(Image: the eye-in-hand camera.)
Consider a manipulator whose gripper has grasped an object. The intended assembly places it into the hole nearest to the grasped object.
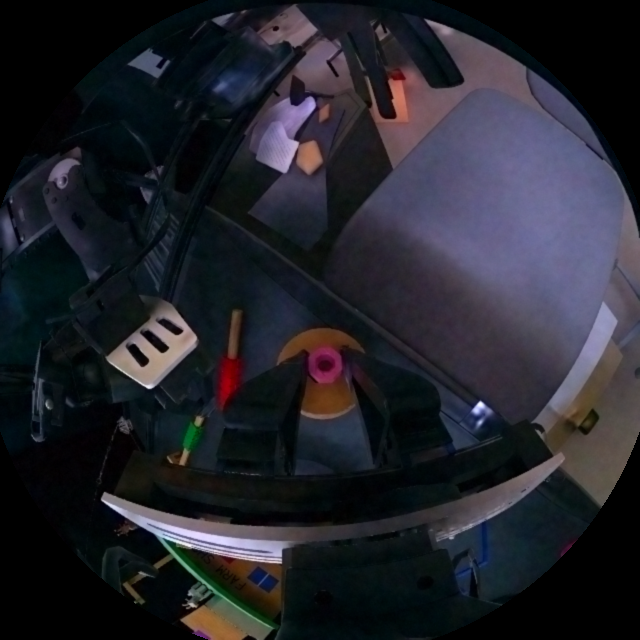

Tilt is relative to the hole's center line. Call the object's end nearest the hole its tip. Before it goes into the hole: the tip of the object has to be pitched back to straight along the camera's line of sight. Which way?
Toward the lens

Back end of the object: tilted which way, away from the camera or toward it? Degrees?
Toward the camera, 7°

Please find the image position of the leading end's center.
(325, 368)

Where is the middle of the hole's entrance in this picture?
(322, 368)

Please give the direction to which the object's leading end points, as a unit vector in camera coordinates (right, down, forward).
[0.02, 0.43, 0.90]

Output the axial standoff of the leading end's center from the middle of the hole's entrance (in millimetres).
3.2 mm

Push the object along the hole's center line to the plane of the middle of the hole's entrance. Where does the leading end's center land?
(325, 369)
